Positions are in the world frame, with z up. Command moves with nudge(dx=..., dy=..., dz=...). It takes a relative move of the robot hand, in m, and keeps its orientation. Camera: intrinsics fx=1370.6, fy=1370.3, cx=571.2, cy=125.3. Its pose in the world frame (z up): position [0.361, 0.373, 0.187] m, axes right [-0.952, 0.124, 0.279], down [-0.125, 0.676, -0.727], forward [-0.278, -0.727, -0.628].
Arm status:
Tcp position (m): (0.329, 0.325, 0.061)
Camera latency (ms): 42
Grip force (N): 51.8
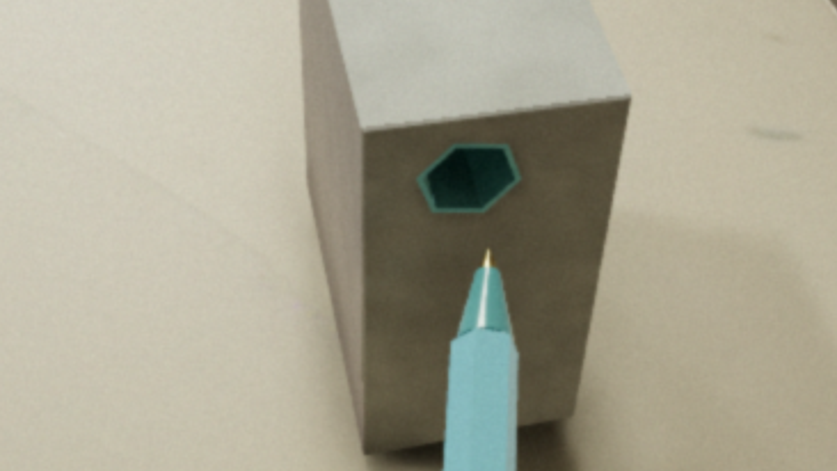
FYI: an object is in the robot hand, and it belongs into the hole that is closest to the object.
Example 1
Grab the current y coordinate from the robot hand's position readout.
0.325 m
